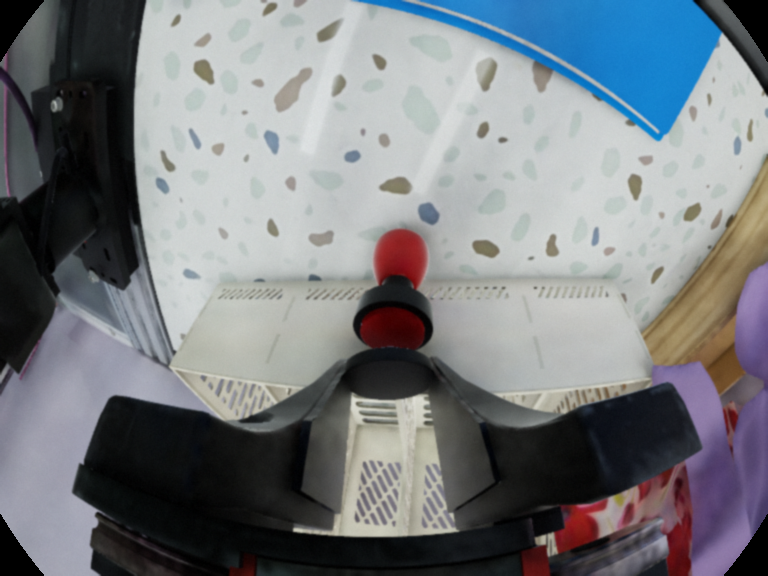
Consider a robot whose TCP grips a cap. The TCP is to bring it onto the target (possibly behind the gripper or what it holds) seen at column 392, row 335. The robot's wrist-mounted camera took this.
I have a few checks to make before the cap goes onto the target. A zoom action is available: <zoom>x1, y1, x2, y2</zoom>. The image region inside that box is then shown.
<zoom>290, 280, 440, 430</zoom>
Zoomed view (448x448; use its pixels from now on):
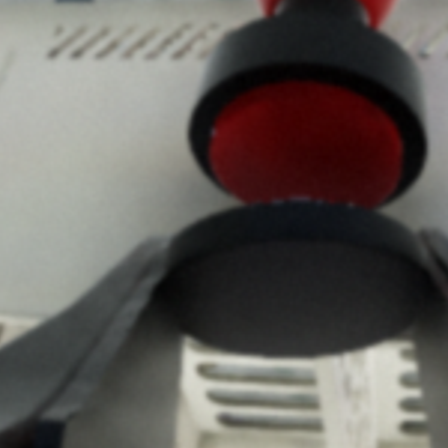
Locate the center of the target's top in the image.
(304, 166)
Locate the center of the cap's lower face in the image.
(294, 269)
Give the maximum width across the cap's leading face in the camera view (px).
266
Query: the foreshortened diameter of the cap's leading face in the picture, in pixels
127
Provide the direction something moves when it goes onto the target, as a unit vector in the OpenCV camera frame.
[0.11, -0.66, 0.74]
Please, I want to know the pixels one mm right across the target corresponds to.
6.3
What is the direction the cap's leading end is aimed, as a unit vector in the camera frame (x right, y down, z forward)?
[-0.01, -0.72, 0.69]
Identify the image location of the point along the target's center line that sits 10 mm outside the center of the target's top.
(298, 216)
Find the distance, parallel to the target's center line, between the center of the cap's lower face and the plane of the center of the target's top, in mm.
17.5 mm
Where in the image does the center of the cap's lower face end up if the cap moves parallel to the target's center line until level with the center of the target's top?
(304, 178)
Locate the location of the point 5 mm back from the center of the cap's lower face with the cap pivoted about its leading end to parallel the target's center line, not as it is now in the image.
(290, 297)
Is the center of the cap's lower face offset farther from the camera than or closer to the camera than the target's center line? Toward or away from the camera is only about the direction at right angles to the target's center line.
farther
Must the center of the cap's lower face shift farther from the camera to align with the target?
no
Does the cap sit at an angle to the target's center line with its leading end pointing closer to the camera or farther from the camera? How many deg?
4° closer
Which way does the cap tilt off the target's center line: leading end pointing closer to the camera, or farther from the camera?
closer
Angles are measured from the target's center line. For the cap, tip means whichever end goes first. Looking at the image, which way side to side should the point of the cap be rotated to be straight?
Right
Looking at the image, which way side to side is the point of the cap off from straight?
Left
